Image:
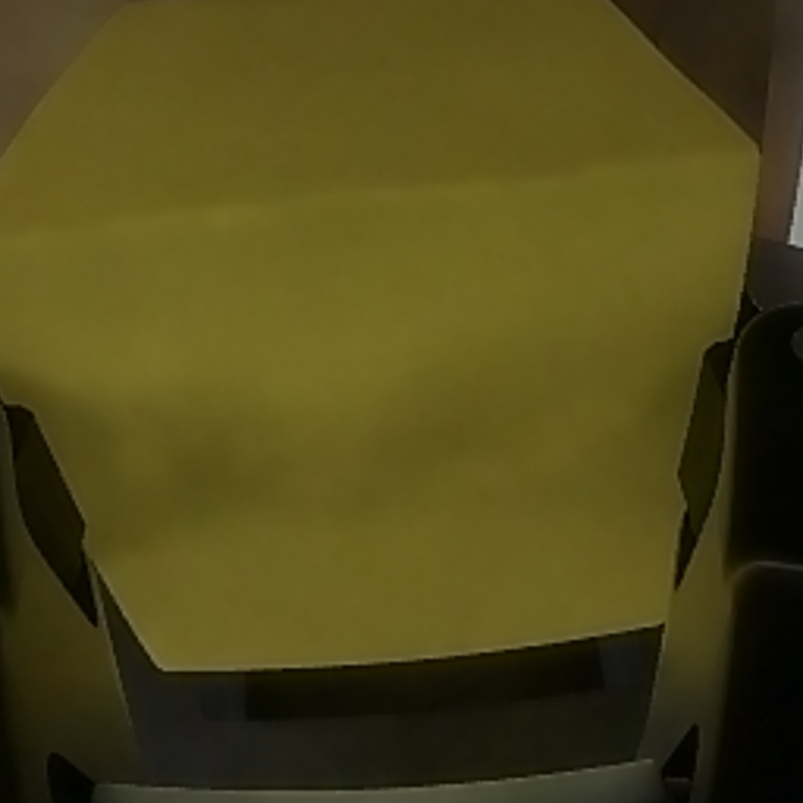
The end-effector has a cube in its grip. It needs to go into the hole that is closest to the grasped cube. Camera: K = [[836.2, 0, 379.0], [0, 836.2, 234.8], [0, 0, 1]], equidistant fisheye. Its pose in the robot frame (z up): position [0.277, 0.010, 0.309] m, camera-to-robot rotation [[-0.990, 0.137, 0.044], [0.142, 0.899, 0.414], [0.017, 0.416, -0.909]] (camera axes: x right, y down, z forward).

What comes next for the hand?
Swing the cube's rear end 16 degrees nearer to the camera, pivoting on its leading end. Then slide it straight in.
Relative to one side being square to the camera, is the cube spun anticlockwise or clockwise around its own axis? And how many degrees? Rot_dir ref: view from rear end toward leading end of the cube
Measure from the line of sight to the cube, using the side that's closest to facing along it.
clockwise, 3 degrees
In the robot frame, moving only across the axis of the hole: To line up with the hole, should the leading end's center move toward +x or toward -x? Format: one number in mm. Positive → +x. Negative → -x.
-0.5
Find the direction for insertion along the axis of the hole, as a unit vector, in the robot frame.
[0.05, 0.91, -0.40]
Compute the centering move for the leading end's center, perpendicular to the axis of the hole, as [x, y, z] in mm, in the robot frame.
[-0.5, 0.1, 0.2]
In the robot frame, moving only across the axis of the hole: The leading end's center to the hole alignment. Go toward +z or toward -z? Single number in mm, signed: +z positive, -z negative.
0.2
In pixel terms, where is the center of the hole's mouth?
(404, 506)
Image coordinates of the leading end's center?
(396, 471)
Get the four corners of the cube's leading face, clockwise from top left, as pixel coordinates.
(212, 351), (564, 313), (666, 629), (157, 676)
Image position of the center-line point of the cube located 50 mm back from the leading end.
(348, 140)
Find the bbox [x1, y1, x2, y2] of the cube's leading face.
[157, 313, 666, 676]
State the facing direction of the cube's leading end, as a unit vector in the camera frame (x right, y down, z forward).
[0.11, 0.84, 0.53]
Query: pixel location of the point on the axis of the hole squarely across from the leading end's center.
(400, 472)
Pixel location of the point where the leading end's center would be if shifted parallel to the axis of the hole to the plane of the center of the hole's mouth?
(401, 505)
